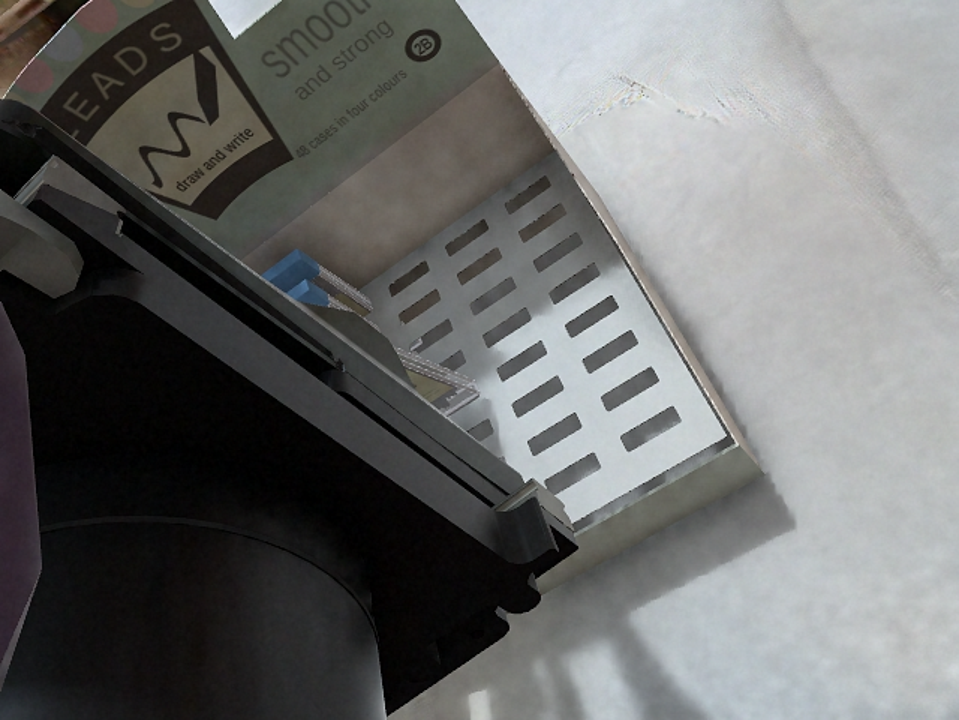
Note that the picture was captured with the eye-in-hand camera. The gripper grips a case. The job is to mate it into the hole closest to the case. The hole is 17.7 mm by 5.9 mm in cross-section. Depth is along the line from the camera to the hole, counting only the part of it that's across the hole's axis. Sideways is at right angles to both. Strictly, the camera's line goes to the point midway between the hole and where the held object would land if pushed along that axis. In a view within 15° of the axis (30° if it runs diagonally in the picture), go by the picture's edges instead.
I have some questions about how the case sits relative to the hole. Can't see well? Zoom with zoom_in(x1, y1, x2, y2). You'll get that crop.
zoom_in(380, 320, 530, 470)
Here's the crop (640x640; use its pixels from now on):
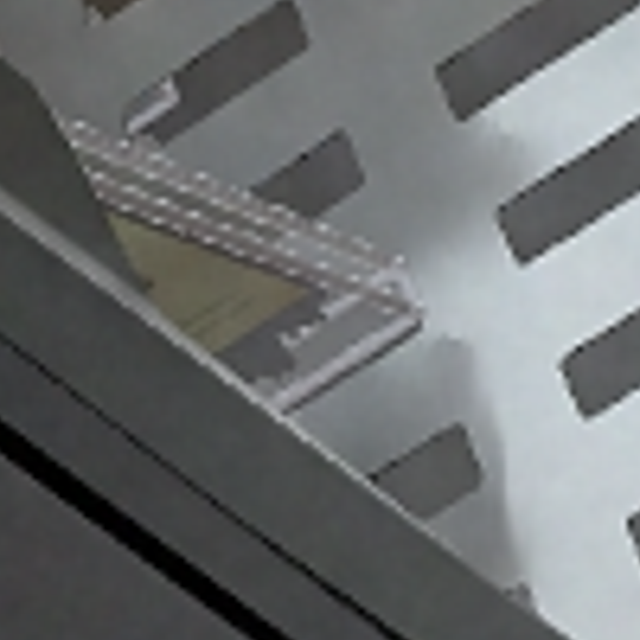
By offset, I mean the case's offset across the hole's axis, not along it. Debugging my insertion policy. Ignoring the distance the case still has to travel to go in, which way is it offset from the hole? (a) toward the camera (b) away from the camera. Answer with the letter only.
a
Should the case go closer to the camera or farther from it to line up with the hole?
Farther
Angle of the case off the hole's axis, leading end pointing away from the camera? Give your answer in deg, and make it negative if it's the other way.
5
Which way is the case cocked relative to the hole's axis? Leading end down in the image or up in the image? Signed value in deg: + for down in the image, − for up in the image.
-6
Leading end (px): x=323, y=349
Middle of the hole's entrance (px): x=320, y=358
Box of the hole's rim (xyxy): [216, 267, 427, 449]
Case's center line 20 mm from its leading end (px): x=175, y=295
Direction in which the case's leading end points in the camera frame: [0.49, 0.23, 0.84]
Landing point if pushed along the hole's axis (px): x=359, y=371
